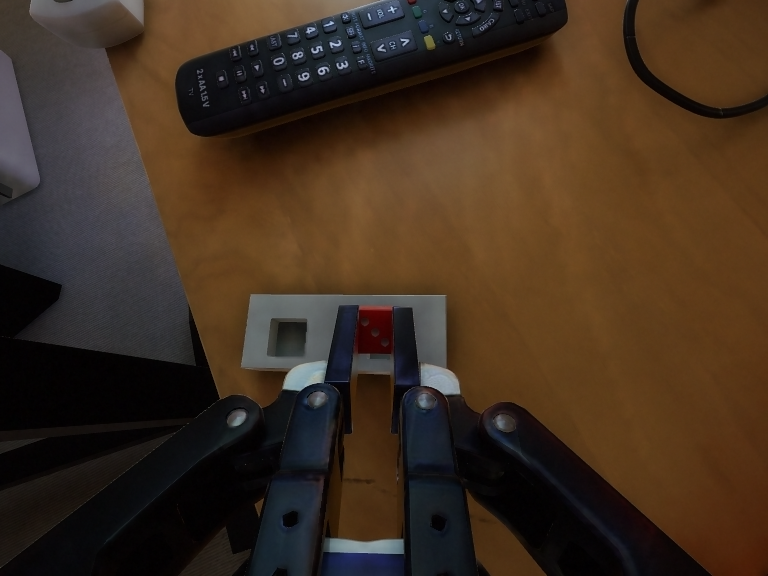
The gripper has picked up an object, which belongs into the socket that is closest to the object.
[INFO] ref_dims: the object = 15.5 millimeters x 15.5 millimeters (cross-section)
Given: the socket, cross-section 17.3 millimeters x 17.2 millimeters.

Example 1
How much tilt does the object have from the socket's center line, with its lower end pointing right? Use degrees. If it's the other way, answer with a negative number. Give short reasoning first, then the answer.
Lower end at (376, 326)
10 mm back along its center line: (375, 329)
If it were straight, that would be at (372, 321)
The difference has a component of 3.0 px right
At about 2.78 px/mm, that's 3.0 / 2.78 = 1.1 mm
Its upper end leans asin(1.1 / 10) = 6° that way, so its lower end points left
So: -6
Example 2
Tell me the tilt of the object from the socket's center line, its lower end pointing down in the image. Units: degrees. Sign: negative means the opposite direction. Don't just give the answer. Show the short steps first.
Lower end at (376, 326)
10 mm back along its center line: (375, 329)
If it were straight, that would be at (372, 321)
The difference has a component of 8.0 px down in the image
At about 2.77 px/mm, that's 8.0 / 2.77 = 2.9 mm
Its upper end leans asin(2.9 / 10) = 17° that way, so its lower end points up in the image
So: -17
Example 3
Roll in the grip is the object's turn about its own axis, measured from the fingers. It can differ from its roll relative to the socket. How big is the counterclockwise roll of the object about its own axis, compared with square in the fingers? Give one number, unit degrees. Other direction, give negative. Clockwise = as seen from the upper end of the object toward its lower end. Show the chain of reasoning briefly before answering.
Across its lower end, its midline runs from (355, 326) to (396, 326)
Square in the fingers, that would run from (355, 325) to (396, 326)
So it's rolled about 1° counterclockwise
So: 1
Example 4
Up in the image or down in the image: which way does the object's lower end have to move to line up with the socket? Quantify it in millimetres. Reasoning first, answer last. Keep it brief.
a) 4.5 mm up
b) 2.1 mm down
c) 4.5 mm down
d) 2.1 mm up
Lower end at (376, 326), socket at (387, 339)
Gap along the axis ≈ 20.2 mm
Pushed straight in, it lands at (382, 334)
Its miss has a component of 4.8 px up in the image
Scale that way ≈ 2.31 px/mm
Offset = 4.8 / 2.31 = 2.1 mm
So: b
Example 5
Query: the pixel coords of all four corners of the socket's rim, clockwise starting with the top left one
(368, 319), (407, 319), (406, 359), (366, 358)
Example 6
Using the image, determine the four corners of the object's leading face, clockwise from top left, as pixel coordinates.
(356, 305), (396, 306), (396, 346), (355, 346)
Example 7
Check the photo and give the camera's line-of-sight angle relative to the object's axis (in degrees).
7 degrees
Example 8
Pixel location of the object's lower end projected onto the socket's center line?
(381, 331)
